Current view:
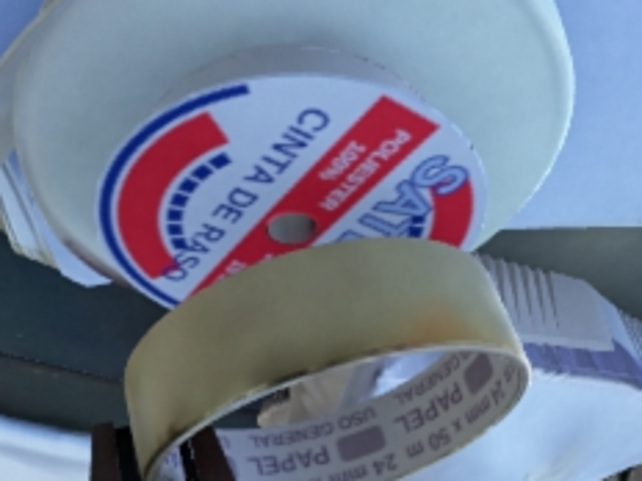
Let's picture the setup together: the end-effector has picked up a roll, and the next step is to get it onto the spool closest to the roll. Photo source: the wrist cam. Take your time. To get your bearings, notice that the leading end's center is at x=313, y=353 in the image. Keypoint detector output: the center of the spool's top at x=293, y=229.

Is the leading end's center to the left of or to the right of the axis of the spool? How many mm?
2.3 mm right

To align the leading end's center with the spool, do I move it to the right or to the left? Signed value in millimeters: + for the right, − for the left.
-2.3

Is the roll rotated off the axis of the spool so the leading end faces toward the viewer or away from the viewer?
Toward

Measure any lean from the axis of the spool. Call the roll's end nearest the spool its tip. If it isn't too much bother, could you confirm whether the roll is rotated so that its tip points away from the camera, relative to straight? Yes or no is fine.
No

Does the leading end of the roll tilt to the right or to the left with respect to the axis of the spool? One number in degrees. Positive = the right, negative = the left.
-11.9

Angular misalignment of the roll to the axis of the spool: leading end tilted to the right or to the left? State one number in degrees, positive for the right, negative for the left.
-11.9

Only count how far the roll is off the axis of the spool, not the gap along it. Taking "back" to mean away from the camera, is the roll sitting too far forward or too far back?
too far back

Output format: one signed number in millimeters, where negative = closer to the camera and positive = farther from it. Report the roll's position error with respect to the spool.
19.1

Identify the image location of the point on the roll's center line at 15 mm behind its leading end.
x=333, y=416

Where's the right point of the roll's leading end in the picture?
x=488, y=305

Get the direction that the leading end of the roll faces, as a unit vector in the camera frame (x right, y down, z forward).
[-0.27, -0.82, 0.51]

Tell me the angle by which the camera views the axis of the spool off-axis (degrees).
51.6

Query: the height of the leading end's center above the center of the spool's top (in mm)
18.0

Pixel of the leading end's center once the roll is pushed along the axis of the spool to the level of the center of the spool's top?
x=308, y=282
